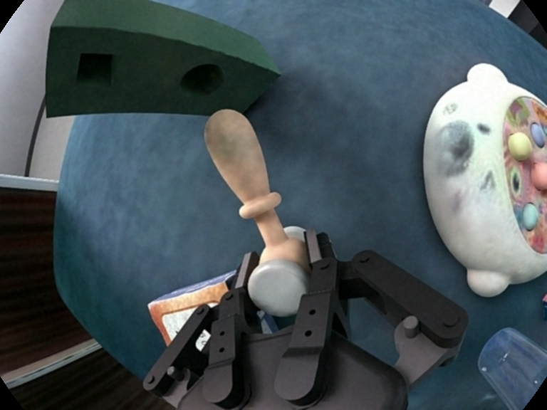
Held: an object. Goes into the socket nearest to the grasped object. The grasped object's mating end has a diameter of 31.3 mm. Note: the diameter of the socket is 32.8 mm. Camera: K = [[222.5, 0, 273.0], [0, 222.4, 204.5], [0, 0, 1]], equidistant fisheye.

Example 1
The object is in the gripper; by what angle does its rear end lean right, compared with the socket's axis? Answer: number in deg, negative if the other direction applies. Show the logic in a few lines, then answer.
Leading end at (218, 112)
50 mm back along its center line: (249, 181)
If it were straight, that would be at (247, 179)
The difference has a component of 0.8 px right
At about 1.67 px/mm, that's 0.8 / 1.67 = 0.5 mm
Its rear end leans asin(0.5 / 50) = 1° that way, so its leading end points left
=> 1

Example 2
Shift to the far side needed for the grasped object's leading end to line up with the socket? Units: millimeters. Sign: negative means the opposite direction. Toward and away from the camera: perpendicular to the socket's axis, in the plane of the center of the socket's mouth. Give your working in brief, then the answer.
Leading end at (218, 112), socket at (202, 81)
Gap along the axis ≈ 28.1 mm
Pushed straight in, it lands at (206, 84)
Its miss has a component of 3.8 px to the far side
Scale that way ≈ 0.91 px/mm
Offset = 3.8 / 0.91 = 4.2 mm
=> -4.2

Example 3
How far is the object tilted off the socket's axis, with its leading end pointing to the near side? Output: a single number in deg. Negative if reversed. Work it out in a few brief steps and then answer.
If it were straight, the object would be seen about 56° from end-on
It's seen about 68° from end-on
Its rear end leans 68 - 56 = 12° to the far side, so its leading end points to the near side
=> 12

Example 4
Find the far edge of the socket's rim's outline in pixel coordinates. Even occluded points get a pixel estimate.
(207, 94)

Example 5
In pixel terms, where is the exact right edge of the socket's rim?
(224, 72)

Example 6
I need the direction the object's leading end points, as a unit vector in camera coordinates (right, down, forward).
[-0.41, -0.91, -0.09]

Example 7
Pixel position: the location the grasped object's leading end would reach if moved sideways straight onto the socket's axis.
(214, 110)
